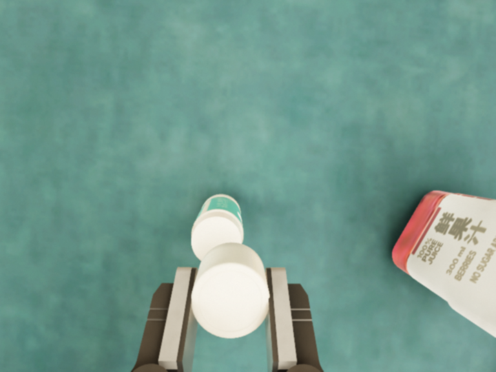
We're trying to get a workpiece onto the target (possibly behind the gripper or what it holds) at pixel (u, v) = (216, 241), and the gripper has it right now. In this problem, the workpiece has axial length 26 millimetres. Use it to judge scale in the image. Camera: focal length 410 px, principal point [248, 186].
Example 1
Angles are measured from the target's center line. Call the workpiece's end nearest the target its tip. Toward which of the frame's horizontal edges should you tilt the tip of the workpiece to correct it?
Toward the bottom edge
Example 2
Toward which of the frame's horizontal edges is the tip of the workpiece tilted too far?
Toward the top edge
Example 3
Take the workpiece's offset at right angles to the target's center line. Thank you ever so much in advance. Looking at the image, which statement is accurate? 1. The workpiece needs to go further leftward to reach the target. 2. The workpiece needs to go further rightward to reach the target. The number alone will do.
1
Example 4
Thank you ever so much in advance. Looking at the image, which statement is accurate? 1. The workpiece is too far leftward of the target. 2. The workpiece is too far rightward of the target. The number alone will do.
2
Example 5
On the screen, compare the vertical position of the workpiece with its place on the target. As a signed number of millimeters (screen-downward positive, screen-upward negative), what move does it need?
-7.8 mm
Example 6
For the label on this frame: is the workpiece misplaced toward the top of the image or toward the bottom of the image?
Bottom
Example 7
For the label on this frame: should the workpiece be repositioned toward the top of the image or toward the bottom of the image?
Top
